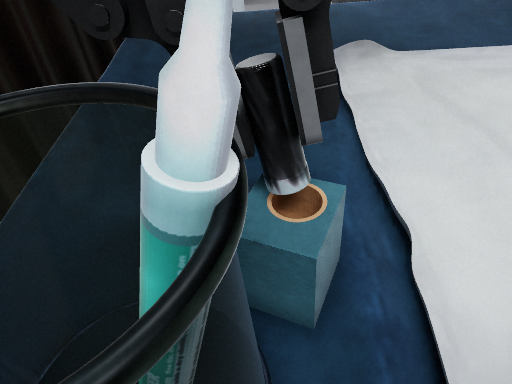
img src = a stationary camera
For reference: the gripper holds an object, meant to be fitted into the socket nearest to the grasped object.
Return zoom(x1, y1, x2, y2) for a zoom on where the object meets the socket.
zoom(180, 0, 450, 270)
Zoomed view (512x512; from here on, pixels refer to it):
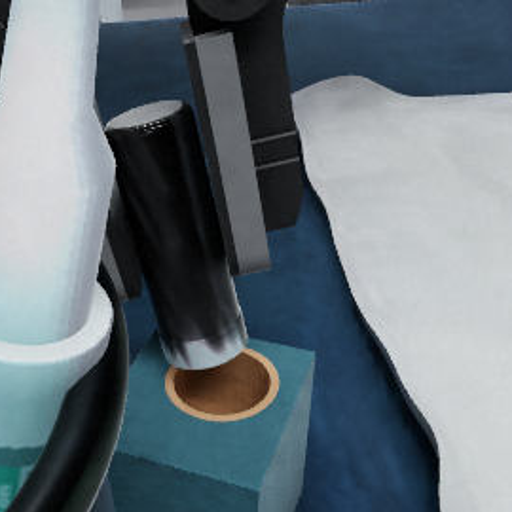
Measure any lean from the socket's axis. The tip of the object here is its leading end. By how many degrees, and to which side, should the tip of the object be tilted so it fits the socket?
11° to the left
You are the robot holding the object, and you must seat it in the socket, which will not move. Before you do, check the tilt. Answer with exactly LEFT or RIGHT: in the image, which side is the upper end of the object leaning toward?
LEFT
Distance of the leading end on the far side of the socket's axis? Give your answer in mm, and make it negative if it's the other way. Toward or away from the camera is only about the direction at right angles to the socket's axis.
4
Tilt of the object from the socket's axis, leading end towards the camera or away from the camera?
towards
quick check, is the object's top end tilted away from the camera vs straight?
yes
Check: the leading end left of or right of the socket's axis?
left
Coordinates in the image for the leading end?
(205, 346)
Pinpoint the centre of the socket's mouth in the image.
(221, 380)
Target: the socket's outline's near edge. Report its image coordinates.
(222, 415)
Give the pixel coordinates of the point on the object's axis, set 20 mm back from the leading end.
(181, 251)
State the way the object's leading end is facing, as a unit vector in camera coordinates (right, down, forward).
[0.26, 0.82, 0.51]
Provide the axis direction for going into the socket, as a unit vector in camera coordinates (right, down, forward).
[0.08, 0.75, 0.66]
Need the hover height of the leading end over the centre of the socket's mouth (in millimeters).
5 mm
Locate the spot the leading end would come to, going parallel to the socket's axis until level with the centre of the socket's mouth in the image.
(206, 365)
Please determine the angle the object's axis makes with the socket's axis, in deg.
14°
